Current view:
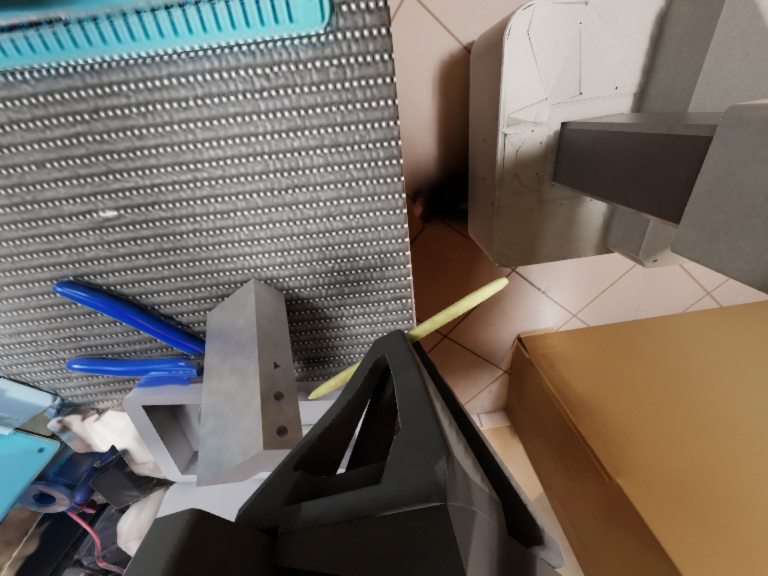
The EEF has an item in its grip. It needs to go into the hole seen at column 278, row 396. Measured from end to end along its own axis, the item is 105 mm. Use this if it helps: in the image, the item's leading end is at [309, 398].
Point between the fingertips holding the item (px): [396, 340]
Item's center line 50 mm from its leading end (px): [393, 347]
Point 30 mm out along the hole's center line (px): [323, 369]
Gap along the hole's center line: 17.7 mm
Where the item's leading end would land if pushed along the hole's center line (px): [282, 413]
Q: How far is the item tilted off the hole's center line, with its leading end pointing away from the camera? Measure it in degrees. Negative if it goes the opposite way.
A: 0
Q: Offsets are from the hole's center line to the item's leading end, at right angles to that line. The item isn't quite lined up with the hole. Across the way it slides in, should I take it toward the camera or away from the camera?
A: away
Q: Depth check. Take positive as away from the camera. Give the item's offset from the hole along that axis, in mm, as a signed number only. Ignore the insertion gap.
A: -2.8
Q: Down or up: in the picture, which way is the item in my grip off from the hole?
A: down
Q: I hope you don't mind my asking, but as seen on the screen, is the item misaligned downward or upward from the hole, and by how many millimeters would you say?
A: Downward, 8.4 mm
